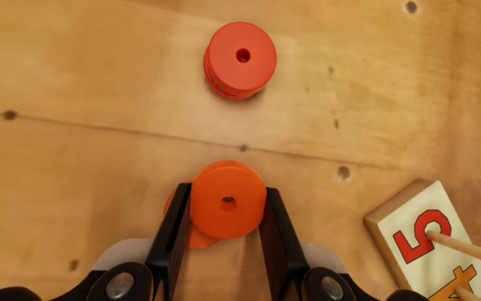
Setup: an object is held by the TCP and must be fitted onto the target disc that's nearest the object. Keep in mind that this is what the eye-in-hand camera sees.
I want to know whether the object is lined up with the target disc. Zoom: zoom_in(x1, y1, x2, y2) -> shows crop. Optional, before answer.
zoom_in(100, 50, 300, 250)
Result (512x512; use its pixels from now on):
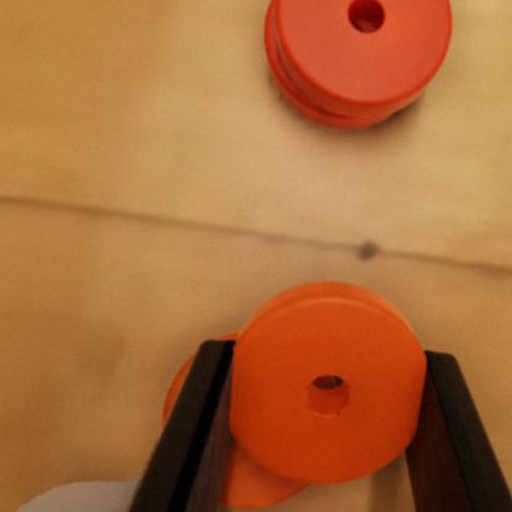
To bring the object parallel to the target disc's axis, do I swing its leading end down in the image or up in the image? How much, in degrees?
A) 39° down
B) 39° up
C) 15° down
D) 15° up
C
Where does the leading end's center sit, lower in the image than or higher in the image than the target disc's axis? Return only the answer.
Higher
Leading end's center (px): (327, 370)
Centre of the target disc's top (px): (253, 420)
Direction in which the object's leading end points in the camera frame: [-0.09, -0.23, 0.97]
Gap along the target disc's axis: 13 mm
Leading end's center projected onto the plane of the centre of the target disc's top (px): (323, 358)
